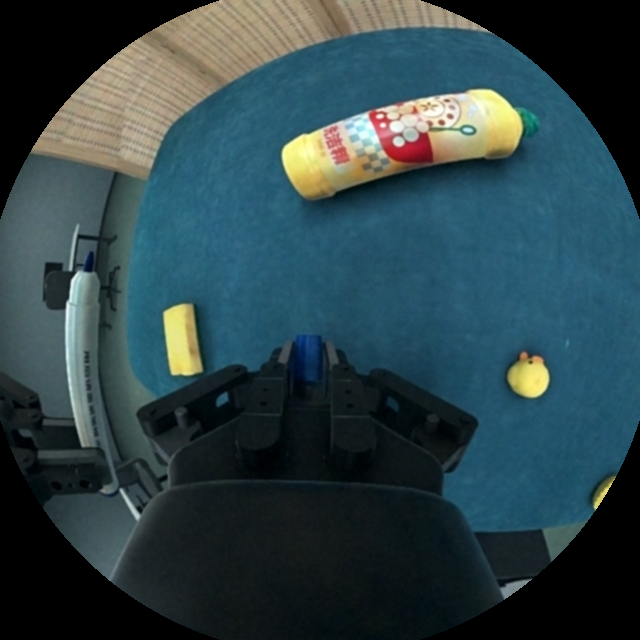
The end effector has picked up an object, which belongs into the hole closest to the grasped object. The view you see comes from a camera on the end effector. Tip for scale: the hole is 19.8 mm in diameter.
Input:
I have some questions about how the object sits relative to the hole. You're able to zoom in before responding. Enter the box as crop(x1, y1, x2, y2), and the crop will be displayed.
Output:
crop(260, 310, 360, 410)
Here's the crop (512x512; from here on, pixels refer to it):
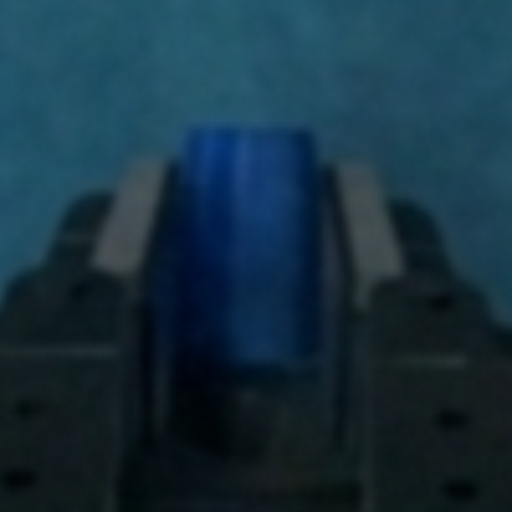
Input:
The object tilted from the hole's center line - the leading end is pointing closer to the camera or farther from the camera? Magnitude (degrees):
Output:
Closer, 14°
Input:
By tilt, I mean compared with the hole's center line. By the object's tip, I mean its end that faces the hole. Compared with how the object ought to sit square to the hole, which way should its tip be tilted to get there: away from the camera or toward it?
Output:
Away from the camera
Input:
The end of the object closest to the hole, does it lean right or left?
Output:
It leans right.
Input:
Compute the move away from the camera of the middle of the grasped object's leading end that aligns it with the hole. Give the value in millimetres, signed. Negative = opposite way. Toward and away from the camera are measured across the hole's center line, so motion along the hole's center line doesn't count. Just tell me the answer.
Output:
-12.3
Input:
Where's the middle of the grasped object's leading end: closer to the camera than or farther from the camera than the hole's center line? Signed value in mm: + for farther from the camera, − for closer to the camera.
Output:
12.3
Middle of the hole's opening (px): (236, 421)
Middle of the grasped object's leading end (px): (246, 350)
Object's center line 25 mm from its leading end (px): (249, 159)
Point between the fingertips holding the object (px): (250, 250)
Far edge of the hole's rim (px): (245, 387)
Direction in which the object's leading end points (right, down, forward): [-0.02, 1.00, -0.08]
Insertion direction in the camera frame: [-0.24, 0.96, 0.16]
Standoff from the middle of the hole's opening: 4.1 mm
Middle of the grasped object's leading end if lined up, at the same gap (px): (244, 393)
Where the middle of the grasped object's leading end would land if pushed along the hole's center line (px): (239, 377)
